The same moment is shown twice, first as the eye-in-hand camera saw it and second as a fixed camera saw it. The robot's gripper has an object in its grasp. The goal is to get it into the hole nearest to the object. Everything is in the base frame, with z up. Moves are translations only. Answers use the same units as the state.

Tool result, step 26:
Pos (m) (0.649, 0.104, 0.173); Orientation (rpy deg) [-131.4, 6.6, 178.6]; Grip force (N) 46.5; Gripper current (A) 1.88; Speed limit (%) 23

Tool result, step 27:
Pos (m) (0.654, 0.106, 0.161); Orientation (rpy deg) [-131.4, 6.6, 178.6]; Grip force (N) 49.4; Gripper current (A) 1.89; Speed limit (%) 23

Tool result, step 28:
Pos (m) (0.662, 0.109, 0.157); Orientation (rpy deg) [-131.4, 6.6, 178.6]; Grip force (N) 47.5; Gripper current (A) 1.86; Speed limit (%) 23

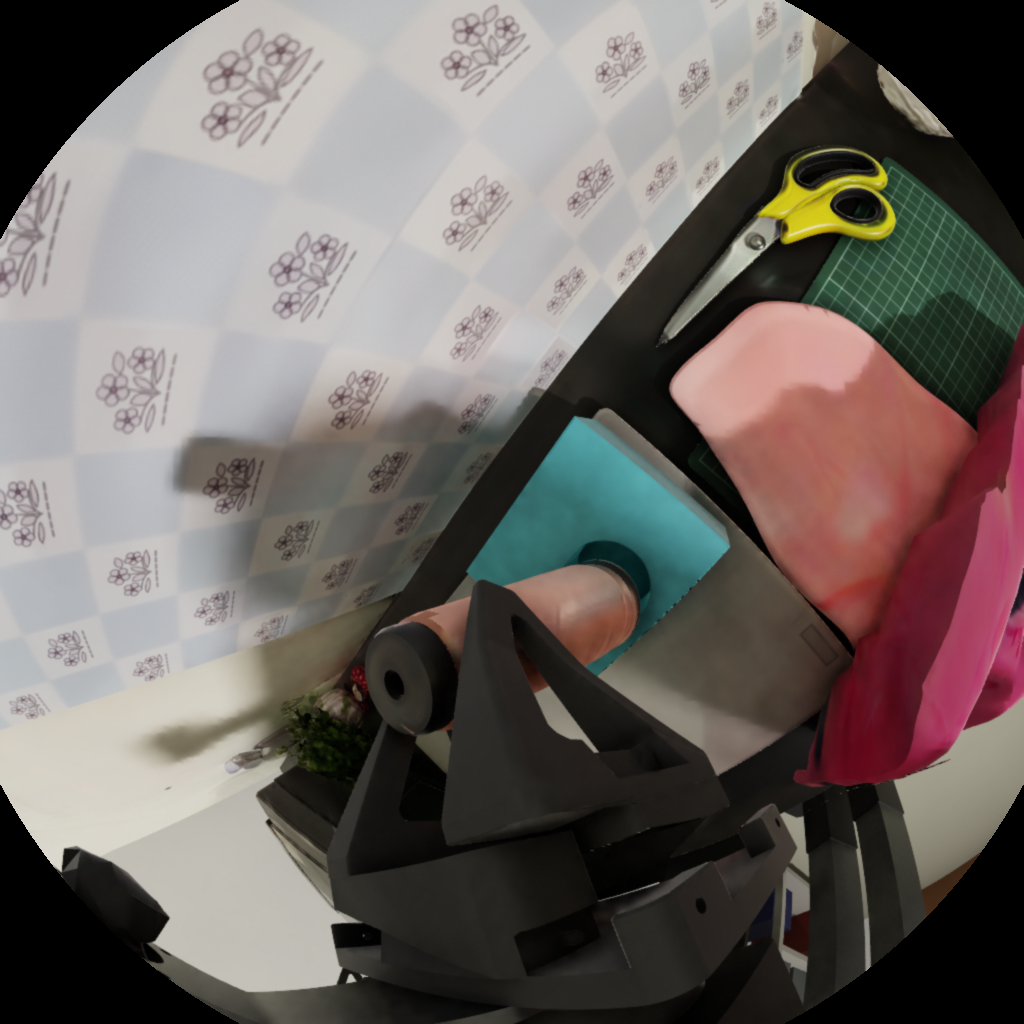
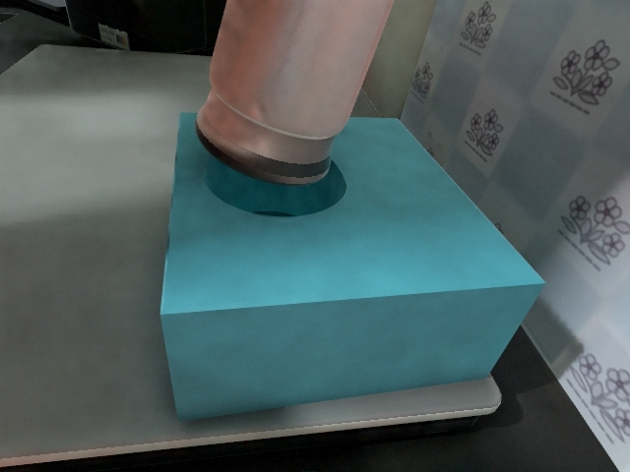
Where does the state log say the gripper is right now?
(0.662, 0.109, 0.157)
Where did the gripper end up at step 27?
(0.654, 0.106, 0.161)
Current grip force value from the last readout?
47.5 N
